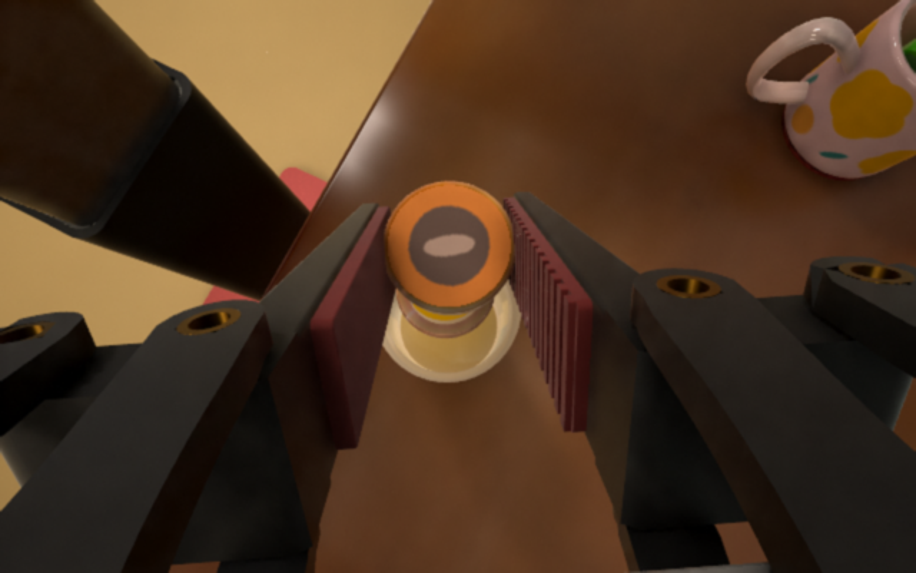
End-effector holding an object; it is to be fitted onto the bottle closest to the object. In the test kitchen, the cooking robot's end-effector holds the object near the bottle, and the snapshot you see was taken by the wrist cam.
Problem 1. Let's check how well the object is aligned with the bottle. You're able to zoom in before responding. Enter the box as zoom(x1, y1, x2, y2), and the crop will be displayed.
zoom(300, 150, 520, 370)
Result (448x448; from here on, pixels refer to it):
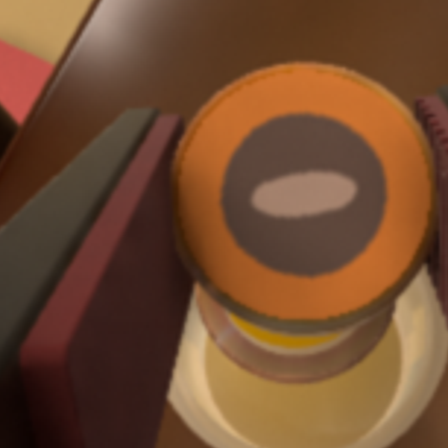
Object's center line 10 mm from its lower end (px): (304, 199)
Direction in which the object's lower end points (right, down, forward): [0.00, 0.09, 1.00]
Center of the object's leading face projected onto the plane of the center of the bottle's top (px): (307, 263)
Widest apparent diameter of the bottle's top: 200 px
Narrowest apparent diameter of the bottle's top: 195 px
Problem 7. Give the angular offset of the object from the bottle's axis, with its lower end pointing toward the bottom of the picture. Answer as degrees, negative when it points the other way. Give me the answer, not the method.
-5.2
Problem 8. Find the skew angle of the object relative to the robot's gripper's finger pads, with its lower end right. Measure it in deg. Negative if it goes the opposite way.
+0.2
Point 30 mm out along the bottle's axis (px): (293, 236)
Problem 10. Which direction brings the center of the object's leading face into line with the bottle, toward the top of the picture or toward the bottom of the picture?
Down
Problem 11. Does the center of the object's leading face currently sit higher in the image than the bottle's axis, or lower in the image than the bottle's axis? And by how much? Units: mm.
Higher, 2.3 mm
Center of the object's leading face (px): (306, 212)
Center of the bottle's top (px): (296, 276)
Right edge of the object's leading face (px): (431, 213)
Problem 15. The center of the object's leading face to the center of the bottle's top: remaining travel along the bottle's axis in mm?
Hard to tell when looking along the axis: about 24 to 40 mm. A look from the side would help.
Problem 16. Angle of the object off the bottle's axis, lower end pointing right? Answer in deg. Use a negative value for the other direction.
+1.0
